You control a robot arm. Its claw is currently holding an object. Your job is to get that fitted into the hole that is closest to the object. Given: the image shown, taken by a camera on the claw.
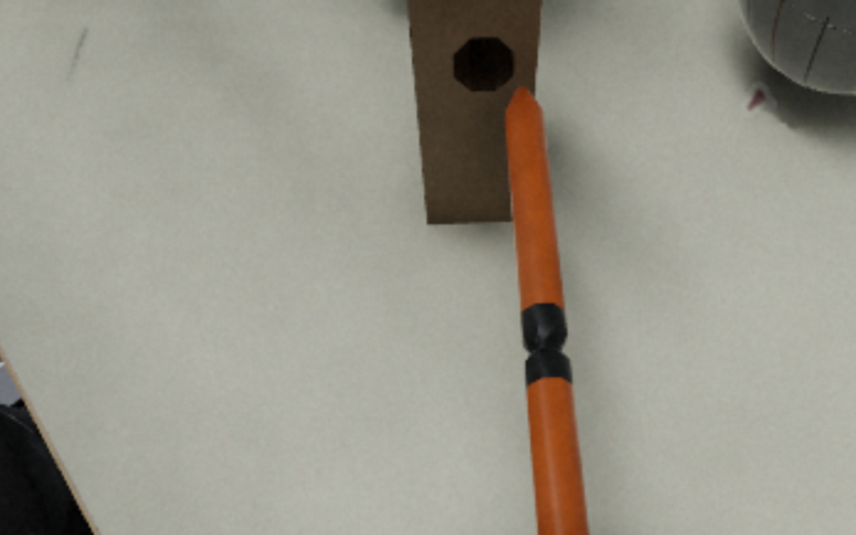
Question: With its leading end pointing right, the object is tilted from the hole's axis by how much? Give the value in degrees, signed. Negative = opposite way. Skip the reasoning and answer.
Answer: 1
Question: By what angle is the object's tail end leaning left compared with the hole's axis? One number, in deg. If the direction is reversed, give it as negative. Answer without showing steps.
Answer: 1
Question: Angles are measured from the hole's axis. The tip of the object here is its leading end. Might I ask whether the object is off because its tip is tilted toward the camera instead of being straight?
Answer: No
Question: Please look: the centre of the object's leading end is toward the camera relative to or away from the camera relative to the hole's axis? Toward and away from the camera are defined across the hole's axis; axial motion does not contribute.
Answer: Away
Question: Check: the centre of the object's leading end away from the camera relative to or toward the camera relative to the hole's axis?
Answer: Away
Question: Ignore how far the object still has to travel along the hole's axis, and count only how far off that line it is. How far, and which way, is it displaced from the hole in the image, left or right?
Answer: 6.1 mm right
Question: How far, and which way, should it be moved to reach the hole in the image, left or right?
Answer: 6.1 mm left
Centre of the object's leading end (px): (521,93)
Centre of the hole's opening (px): (483,65)
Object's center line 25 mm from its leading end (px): (531,199)
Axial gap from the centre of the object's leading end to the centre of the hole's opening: 2.8 mm
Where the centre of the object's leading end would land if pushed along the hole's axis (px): (520,81)
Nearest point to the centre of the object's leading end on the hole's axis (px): (484,77)
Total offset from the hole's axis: 7.4 mm
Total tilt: 4 deg
